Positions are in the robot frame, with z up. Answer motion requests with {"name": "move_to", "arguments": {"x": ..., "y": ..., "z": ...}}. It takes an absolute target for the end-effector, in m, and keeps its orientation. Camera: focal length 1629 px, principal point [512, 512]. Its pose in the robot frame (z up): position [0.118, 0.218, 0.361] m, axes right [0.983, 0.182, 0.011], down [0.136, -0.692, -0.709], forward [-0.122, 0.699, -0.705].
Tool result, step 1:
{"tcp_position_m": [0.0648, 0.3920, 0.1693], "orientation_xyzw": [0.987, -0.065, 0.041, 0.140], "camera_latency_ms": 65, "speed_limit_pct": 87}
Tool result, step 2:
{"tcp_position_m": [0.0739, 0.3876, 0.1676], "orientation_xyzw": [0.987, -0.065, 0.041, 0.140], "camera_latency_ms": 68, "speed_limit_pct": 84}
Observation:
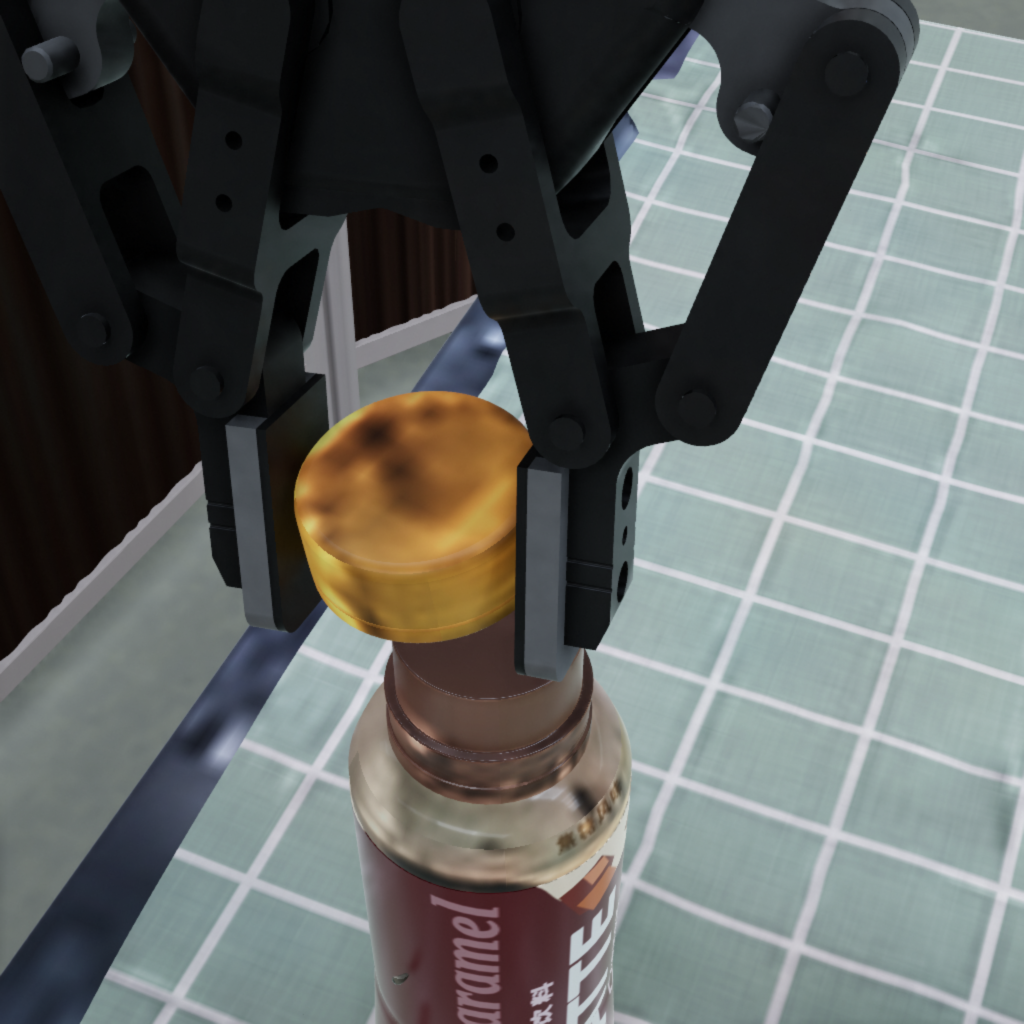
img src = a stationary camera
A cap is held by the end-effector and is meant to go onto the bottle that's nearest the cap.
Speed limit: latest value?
84%

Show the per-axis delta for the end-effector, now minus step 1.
[0.0091, -0.0044, -0.0017]

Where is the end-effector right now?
[0.0739, 0.3876, 0.1676]

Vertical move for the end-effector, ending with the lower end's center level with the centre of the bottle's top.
{"name": "move_to", "arguments": {"x": 0.0739, "y": 0.3876, "z": 0.1381}}
